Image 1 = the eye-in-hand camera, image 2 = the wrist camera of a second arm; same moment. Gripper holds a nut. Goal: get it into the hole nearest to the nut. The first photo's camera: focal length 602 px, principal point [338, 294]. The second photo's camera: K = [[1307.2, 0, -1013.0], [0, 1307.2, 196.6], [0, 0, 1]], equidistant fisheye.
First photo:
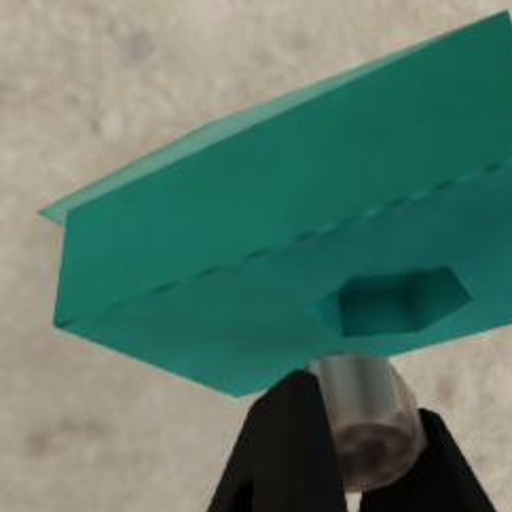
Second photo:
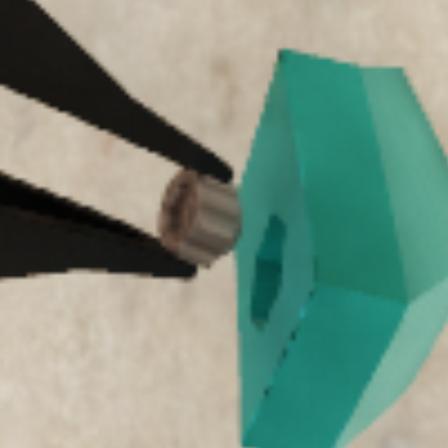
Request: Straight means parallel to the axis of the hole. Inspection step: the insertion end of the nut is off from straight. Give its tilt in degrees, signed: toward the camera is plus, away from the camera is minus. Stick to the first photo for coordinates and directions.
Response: -20°
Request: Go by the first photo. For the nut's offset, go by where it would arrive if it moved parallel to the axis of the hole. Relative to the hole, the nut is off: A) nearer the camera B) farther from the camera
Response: B
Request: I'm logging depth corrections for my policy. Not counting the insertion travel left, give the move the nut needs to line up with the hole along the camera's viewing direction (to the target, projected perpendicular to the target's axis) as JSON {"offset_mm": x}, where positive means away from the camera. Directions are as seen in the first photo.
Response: {"offset_mm": -1.7}
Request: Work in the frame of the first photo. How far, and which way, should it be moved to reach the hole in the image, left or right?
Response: 9.6 mm right
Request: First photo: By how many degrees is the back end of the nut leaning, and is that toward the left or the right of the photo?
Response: 3°, toward the right.
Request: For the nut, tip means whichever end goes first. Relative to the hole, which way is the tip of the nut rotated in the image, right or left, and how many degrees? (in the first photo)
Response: Left, 3 degrees
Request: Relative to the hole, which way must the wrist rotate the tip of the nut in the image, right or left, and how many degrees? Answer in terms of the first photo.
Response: Right, 3 degrees
